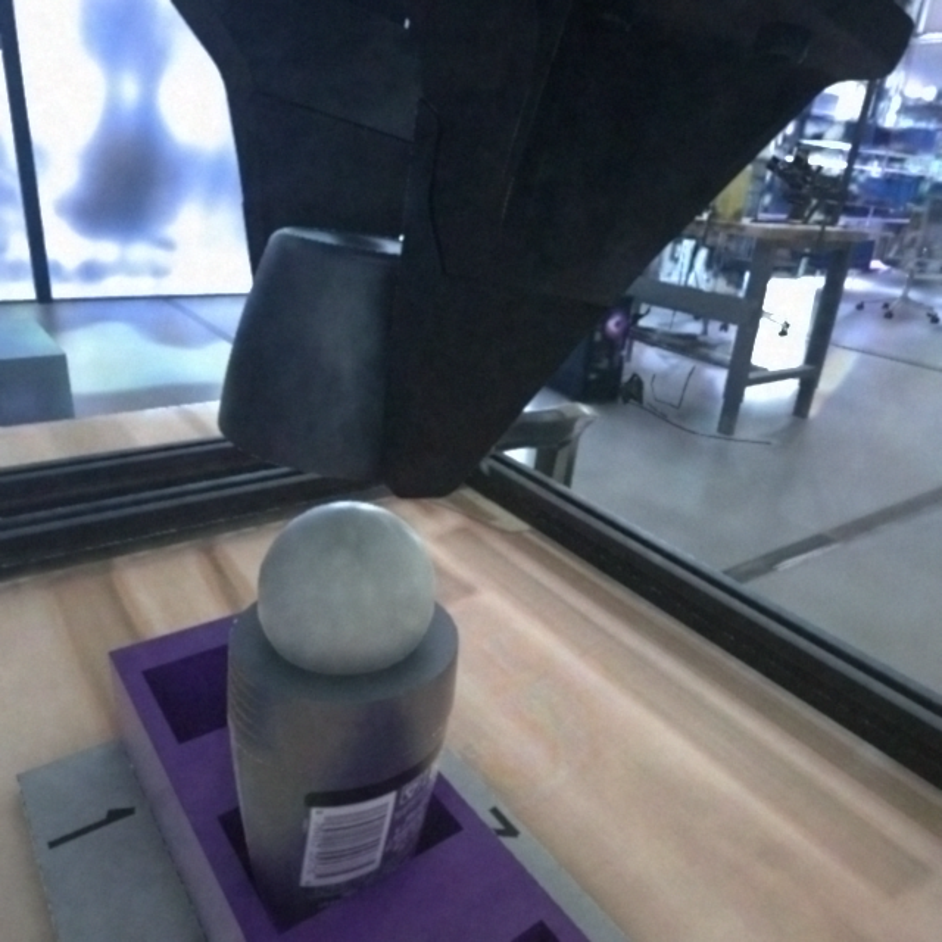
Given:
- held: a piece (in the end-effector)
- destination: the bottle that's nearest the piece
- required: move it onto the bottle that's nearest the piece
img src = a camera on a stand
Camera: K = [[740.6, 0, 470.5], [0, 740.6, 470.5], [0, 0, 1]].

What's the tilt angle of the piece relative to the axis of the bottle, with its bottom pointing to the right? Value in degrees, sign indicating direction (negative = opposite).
-5
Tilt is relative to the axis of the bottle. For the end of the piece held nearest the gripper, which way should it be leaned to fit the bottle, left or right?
left
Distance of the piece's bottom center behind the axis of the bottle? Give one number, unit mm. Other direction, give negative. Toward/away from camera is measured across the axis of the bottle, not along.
-3
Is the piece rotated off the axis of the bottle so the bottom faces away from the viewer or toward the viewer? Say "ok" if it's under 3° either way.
ok
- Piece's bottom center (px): (356, 431)
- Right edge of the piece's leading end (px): (484, 444)
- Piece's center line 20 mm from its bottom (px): (368, 314)
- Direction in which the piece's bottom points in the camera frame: [-0.16, 0.92, 0.35]
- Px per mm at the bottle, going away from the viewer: 2.4
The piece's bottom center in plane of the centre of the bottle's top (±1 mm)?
No
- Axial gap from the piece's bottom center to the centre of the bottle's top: 17 mm
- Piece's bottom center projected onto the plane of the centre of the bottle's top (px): (354, 518)
